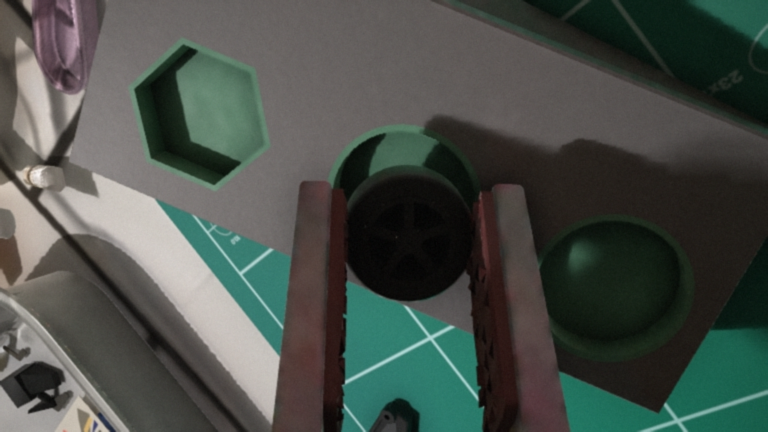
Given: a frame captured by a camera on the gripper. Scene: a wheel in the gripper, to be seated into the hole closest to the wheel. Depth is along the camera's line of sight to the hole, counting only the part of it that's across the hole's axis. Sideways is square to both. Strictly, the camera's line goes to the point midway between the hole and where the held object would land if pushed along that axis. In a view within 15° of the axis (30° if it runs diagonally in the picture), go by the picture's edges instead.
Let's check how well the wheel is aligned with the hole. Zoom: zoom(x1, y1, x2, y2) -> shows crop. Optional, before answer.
zoom(200, 50, 510, 360)
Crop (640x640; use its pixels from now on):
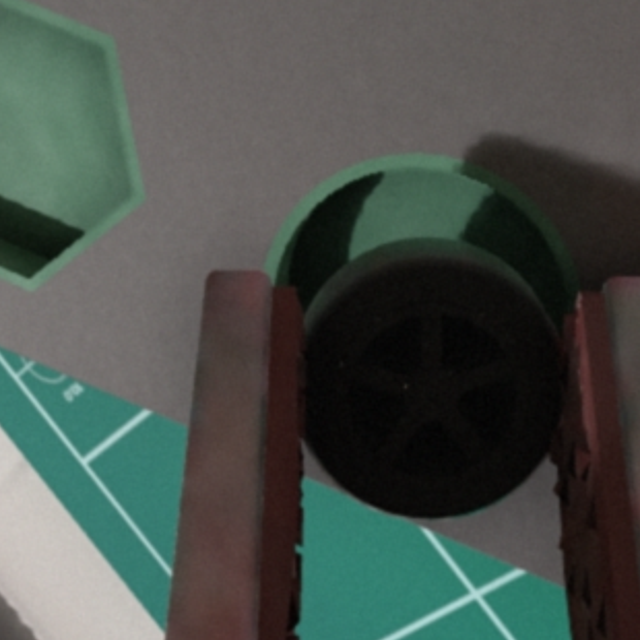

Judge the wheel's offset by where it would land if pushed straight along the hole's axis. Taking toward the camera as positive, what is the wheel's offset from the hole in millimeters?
-2.5 mm

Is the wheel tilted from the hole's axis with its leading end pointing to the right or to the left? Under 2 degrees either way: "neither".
left

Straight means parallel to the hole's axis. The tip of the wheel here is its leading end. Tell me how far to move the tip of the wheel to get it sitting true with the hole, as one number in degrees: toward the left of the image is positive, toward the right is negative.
-9°

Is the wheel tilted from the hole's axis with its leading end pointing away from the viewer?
yes

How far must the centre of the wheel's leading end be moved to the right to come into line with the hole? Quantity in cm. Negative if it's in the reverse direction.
-0.24

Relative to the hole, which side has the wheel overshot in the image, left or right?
Right

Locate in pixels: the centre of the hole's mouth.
[418, 315]

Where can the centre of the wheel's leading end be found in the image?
[424, 362]

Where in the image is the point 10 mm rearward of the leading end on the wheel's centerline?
[431, 391]

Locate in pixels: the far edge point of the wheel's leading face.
[374, 476]

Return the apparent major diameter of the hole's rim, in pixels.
299

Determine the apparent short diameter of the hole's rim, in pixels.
282

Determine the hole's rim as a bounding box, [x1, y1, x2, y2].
[273, 167, 568, 454]

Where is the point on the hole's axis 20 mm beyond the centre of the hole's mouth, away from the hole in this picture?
[386, 381]

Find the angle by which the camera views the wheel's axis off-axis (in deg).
15

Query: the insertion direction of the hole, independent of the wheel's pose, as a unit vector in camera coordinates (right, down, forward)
[0.16, -0.30, 0.94]

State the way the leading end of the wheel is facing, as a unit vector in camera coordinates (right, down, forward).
[-0.03, -0.25, 0.97]

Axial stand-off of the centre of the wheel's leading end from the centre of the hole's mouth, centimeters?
0.47 cm

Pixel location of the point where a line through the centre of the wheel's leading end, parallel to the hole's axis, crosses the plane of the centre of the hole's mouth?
[430, 347]
